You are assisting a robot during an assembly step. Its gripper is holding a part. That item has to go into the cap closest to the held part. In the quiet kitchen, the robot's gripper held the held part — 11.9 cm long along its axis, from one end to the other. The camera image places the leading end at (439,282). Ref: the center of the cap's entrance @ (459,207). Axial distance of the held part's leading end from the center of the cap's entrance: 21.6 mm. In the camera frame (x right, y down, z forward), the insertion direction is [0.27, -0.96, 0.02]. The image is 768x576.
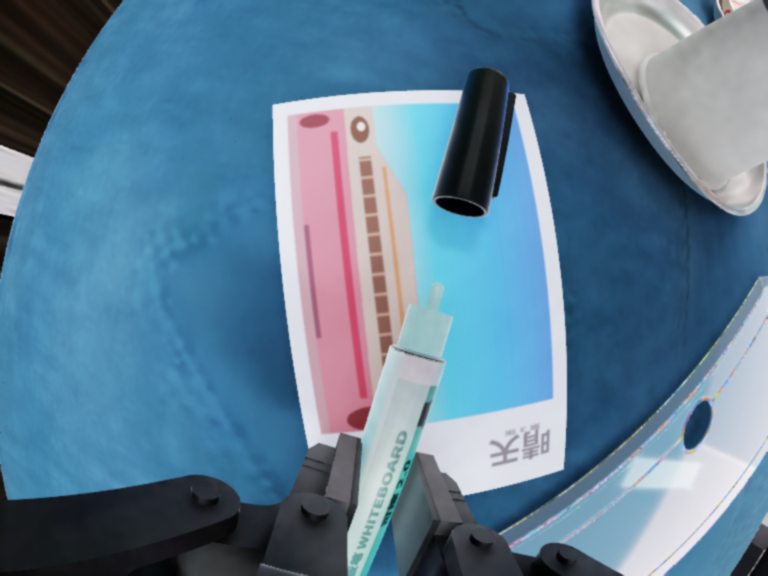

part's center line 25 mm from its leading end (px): (412,370)
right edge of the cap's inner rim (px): (484,213)
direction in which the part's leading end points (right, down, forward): [0.29, -0.96, 0.06]
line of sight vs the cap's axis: 72°
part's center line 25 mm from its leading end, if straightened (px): (414,370)
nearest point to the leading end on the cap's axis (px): (440,282)
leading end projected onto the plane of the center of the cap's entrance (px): (458,209)

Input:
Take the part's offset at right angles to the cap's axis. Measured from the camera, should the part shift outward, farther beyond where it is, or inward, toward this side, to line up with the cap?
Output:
Inward

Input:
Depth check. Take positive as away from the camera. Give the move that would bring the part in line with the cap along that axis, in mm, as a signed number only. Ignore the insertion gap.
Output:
-2.0

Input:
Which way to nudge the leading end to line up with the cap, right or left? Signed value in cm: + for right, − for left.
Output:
0.04

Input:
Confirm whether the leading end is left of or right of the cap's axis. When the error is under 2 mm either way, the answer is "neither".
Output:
neither

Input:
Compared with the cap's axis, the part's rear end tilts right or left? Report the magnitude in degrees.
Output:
1° left

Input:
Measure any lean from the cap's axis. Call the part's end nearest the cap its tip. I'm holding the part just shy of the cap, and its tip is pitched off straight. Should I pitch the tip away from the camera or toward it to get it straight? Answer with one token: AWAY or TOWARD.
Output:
TOWARD

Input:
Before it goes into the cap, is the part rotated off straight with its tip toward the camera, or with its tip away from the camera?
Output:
It's rotated with its tip away from the camera.
